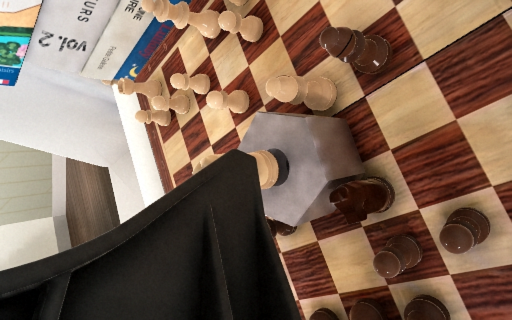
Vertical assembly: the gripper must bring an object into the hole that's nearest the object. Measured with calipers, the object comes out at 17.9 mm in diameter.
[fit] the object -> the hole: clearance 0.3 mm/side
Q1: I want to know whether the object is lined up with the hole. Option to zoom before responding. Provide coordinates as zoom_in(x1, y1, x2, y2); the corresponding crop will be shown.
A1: zoom_in(220, 110, 320, 210)
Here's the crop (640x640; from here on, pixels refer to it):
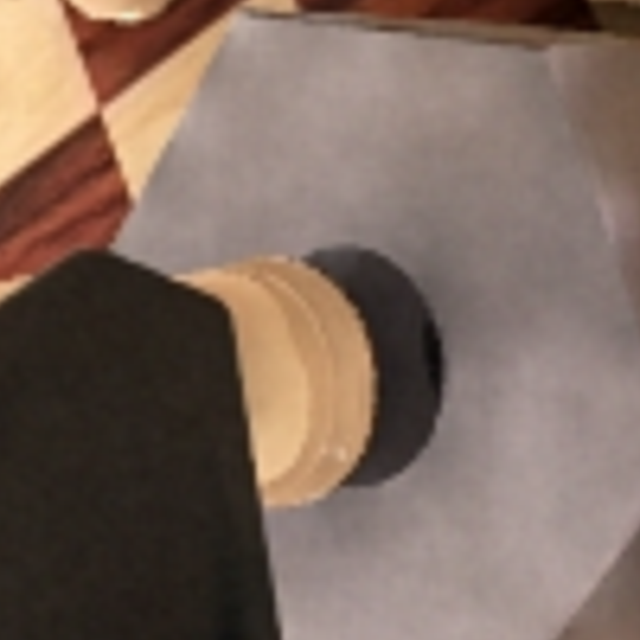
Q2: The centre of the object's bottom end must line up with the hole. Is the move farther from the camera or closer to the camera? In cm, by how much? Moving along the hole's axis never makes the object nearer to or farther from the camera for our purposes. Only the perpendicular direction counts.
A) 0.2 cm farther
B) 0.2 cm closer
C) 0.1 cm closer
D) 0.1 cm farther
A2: A
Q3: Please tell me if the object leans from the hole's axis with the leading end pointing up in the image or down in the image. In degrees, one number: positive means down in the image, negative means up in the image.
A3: 0
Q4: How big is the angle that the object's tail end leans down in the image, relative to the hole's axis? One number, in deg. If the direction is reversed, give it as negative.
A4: 0
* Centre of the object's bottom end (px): (285, 380)
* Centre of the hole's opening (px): (346, 366)
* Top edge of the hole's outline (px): (330, 246)
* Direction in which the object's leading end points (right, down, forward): [0.69, -0.06, 0.72]
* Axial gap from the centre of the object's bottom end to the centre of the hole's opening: 0.9 cm
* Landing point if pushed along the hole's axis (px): (365, 369)
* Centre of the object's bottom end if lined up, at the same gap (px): (266, 377)
